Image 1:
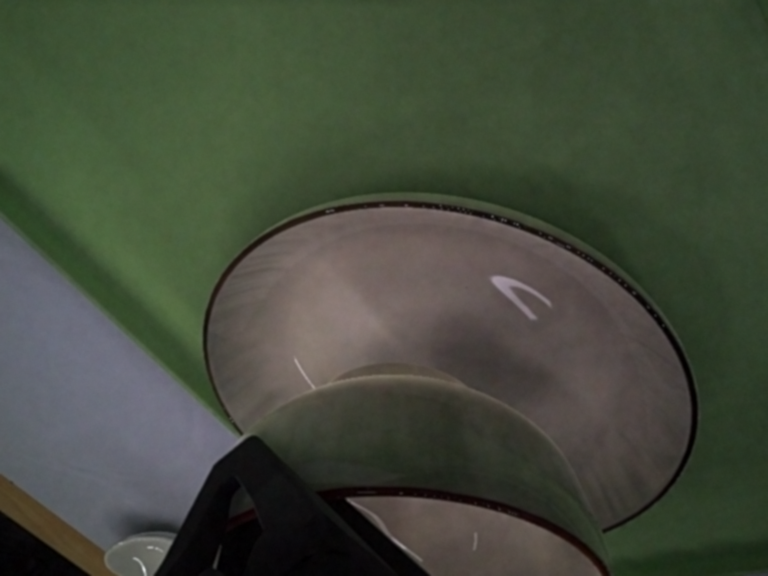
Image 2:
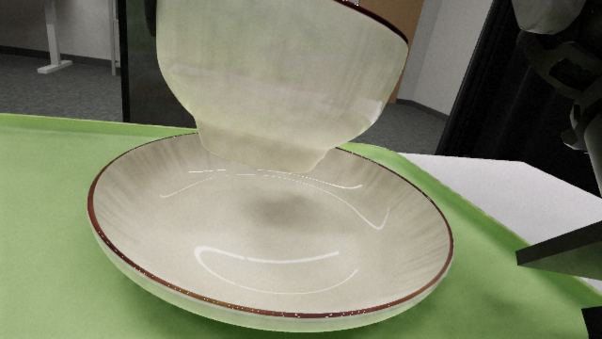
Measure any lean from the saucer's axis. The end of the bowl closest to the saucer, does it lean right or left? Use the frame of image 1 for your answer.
It leans left.

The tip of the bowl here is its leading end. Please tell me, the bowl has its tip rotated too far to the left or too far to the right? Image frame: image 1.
Too far to the left.

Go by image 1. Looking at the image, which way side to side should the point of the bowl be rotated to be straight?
Right

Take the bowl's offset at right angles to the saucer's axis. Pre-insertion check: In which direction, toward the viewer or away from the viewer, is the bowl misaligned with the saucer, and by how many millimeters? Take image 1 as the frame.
Toward the viewer, 11 mm

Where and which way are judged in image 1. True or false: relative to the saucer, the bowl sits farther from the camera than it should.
False

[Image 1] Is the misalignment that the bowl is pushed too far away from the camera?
No

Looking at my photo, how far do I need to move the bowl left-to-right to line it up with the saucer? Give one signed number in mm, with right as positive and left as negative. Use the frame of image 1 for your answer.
+11 mm

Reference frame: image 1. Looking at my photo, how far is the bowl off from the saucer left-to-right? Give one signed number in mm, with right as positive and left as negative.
-11 mm
